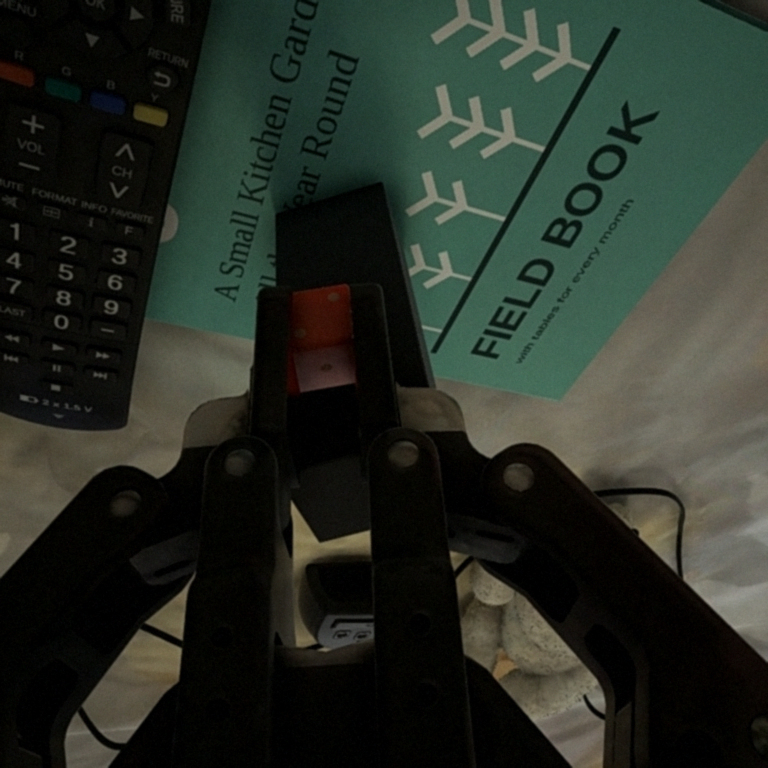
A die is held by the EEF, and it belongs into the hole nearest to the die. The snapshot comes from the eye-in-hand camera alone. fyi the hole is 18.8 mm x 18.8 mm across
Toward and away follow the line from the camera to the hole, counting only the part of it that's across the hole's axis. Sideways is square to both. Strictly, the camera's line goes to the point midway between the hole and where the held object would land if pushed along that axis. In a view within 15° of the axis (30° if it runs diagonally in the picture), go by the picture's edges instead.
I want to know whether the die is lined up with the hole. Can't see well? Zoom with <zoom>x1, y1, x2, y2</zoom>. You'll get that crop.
<zoom>210, 280, 420, 490</zoom>
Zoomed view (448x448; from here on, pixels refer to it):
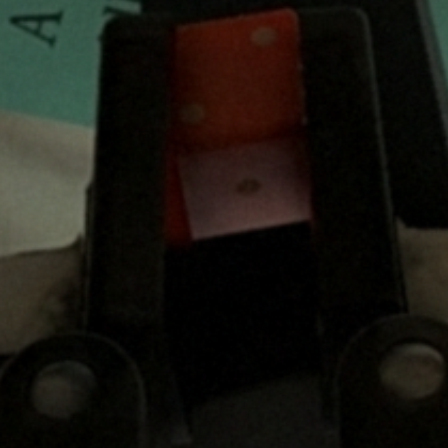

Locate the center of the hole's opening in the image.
[275, 238]

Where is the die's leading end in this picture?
[242, 174]

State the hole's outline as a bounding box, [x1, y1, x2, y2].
[194, 159, 365, 323]

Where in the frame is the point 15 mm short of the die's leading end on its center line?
[229, 81]

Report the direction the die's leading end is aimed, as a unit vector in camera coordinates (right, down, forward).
[0.01, 0.58, 0.81]

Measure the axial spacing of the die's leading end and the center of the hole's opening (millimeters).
10.4 mm

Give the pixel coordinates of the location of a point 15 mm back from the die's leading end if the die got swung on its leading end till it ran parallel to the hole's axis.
[193, 71]

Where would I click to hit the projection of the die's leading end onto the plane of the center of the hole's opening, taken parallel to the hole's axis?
[273, 238]

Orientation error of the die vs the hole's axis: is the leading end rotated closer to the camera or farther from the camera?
farther

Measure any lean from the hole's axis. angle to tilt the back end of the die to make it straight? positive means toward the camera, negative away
-12°

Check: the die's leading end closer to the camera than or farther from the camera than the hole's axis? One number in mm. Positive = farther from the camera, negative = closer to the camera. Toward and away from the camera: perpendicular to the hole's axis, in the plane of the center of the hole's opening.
+0.2

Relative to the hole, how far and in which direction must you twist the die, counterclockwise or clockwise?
Twist it 4° clockwise.

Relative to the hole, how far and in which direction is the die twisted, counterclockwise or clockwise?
It's twisted 4° counterclockwise.

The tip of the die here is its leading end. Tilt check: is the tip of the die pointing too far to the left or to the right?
left

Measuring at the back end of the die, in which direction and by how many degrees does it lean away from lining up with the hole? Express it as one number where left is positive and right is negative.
-11°

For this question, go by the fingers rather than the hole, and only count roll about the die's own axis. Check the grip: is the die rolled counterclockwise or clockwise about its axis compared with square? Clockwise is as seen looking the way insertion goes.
counterclockwise

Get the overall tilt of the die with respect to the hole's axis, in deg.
16 degrees
